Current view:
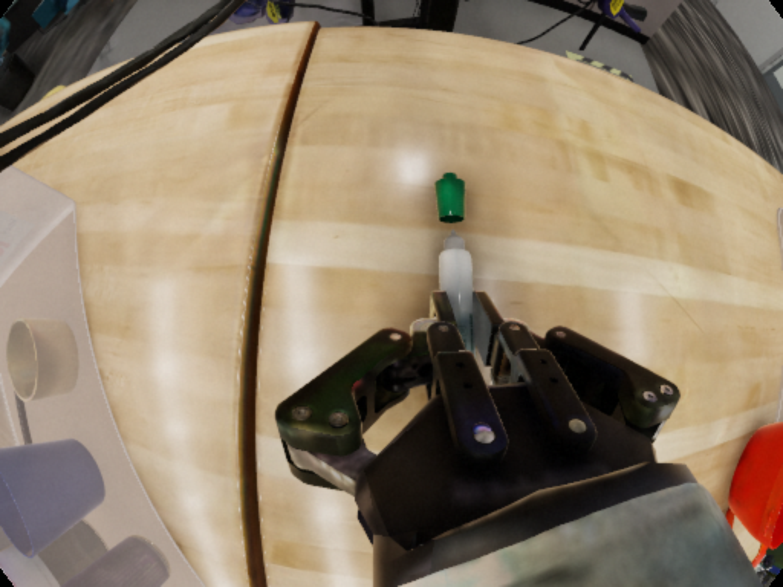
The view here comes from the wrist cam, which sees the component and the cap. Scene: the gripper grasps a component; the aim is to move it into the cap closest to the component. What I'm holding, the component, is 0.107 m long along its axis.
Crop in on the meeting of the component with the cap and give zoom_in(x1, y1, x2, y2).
zoom_in(380, 160, 540, 320)
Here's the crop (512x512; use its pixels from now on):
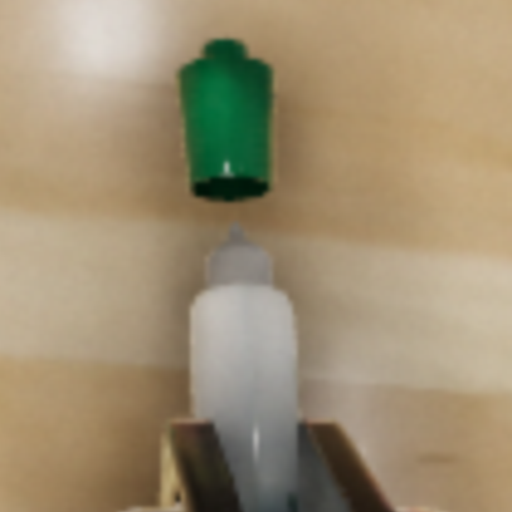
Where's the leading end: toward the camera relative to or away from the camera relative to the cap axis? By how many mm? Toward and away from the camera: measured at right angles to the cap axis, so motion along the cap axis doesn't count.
Hard to tell from this view: probably between 0.0 mm and 12.0 mm away. A closer look or another angle would help.
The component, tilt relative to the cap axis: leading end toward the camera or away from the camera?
Away
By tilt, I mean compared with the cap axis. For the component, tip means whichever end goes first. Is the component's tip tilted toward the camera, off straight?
No.
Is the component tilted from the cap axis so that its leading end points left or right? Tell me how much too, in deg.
Left, 2°
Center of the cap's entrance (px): (230, 188)
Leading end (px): (235, 223)
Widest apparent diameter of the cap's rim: 77 px
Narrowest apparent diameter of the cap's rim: 25 px
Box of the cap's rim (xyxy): [191, 175, 269, 200]
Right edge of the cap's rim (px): (269, 187)
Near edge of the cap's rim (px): (230, 175)
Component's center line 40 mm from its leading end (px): (248, 443)
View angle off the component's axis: 62°
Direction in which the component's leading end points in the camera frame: [0.01, -0.96, 0.29]
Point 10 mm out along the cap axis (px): (232, 243)
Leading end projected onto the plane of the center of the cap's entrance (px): (234, 192)
